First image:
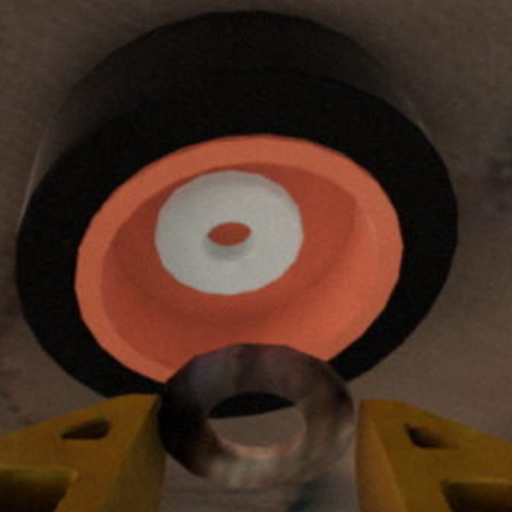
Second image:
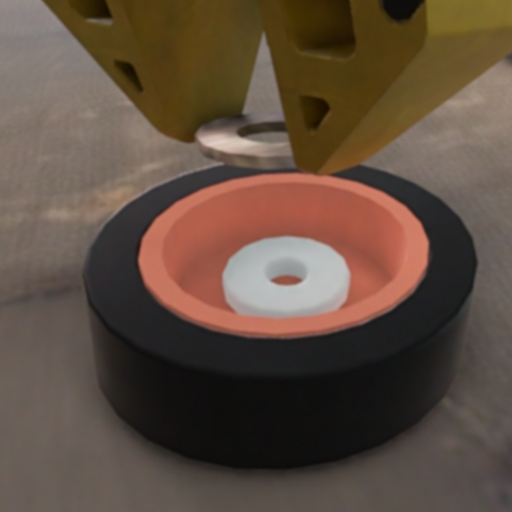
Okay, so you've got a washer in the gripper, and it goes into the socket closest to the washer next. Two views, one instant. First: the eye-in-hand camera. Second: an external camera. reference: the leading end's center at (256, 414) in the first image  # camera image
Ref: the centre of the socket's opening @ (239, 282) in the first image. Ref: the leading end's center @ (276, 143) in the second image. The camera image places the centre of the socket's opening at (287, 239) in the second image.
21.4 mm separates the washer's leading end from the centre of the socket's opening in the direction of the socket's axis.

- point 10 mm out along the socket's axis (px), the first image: (246, 331)
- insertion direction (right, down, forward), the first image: [-0.11, -0.61, 0.79]
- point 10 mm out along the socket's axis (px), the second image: (288, 193)
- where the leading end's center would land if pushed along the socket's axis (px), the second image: (274, 248)
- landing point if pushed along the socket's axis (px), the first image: (241, 298)
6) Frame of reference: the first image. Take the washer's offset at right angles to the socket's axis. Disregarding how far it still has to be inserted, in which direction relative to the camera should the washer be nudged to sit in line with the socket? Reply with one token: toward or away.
toward
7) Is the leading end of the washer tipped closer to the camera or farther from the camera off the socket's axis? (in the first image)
farther
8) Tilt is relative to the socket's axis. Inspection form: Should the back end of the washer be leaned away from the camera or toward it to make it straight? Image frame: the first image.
The back end should be leaned 7° away from the camera.
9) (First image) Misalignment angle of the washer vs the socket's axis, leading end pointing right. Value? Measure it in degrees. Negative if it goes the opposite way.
7
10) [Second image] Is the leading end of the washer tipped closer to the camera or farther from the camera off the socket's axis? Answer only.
closer
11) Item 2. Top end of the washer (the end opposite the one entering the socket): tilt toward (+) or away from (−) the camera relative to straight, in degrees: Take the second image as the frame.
-10°
